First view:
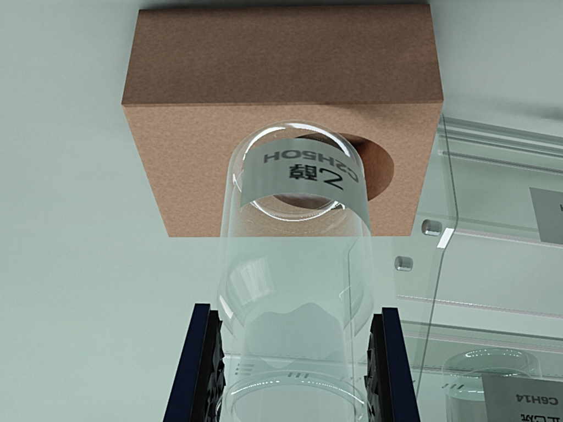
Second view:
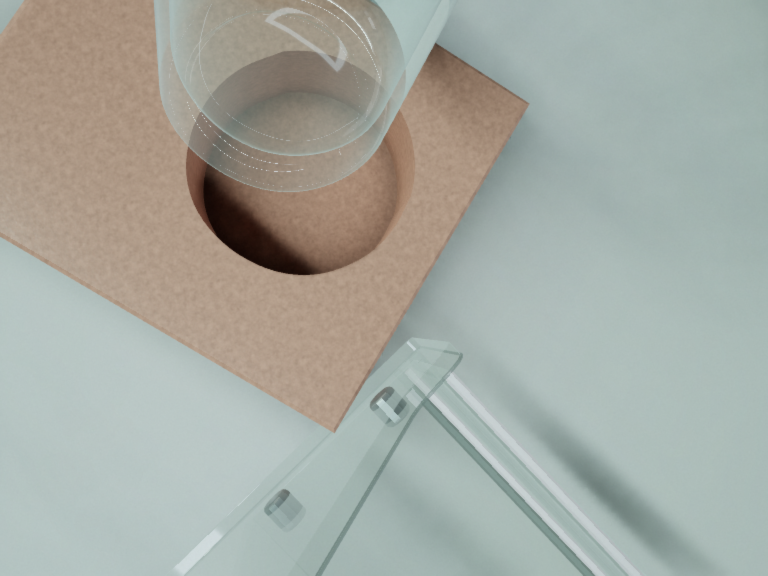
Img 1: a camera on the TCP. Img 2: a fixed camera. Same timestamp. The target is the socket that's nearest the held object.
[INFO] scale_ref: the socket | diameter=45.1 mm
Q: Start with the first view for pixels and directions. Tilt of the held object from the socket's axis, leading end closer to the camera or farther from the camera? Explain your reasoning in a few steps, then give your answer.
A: If it were straight, the held object would be seen about 55° from end-on
It's seen about 40° from end-on
Its rear end leans 55 - 40 = 15° closer to the camera, so its leading end points farther from the camera
=> farther
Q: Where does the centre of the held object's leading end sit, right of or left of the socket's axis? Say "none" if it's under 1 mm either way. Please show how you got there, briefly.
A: Leading end at (295, 173), socket at (326, 174)
Gap along the axis ≈ 5.3 mm
Pushed straight in, it lands at (295, 159)
Its miss has a component of 31.4 px left
Scale that way ≈ 3.0 px/mm
Offset = 31.4 / 3.0 = 10.5 mm
=> left
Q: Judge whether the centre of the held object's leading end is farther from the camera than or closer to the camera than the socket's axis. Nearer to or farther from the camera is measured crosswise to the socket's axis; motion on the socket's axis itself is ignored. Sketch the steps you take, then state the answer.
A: The first view: leading end at (295, 173), socket at (326, 174)
The second view: leading end at (278, 90), socket at (302, 162)
Let g be the gap along the axis, d the offset away from the first view's camera, and s the offset to the right in the first view
s ≈ -10.5 mm
In the first view it looks -0.8 mm out along the axis: 0.82 g + 0.58 d + 0.02 s = -0.8
In the second view it looks 13.5 mm out along the axis: 0.22 g - 0.85 d - 0.48 s = 13.5
Solving: g = 5.3 mm, d = -8.6 mm
=> closer
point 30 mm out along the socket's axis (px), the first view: (328, 252)
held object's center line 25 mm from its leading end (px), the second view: (296, 9)
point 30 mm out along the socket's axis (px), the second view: (303, 120)
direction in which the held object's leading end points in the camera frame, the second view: [-0.25, 0.26, 0.93]
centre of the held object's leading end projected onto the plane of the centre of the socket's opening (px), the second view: (279, 98)
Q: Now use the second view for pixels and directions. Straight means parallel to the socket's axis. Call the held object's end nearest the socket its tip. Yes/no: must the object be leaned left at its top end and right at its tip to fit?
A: yes
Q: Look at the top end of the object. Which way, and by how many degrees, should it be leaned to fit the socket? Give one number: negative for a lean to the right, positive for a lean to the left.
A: +8°
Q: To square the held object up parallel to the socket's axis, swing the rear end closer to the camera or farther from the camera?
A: closer
